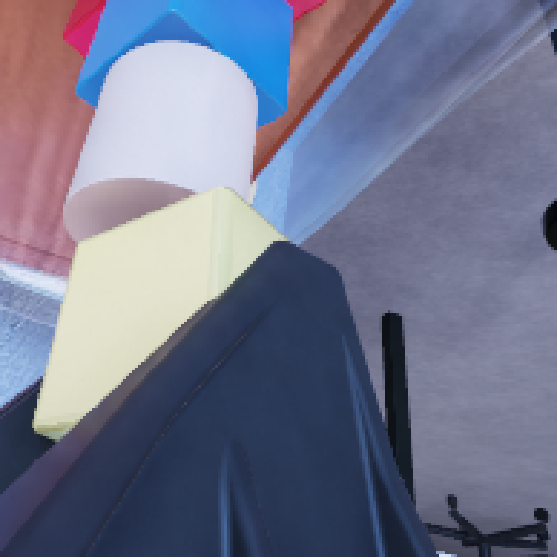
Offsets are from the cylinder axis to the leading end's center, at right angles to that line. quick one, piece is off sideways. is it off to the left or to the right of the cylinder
to the right

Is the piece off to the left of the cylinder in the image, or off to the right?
It's off to the right.

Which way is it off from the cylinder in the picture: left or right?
Right

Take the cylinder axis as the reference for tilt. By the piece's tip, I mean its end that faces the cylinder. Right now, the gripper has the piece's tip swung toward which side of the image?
Left

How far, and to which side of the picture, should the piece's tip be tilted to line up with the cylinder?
2.8° to the right

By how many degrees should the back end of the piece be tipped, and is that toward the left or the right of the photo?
2.8°, toward the left.
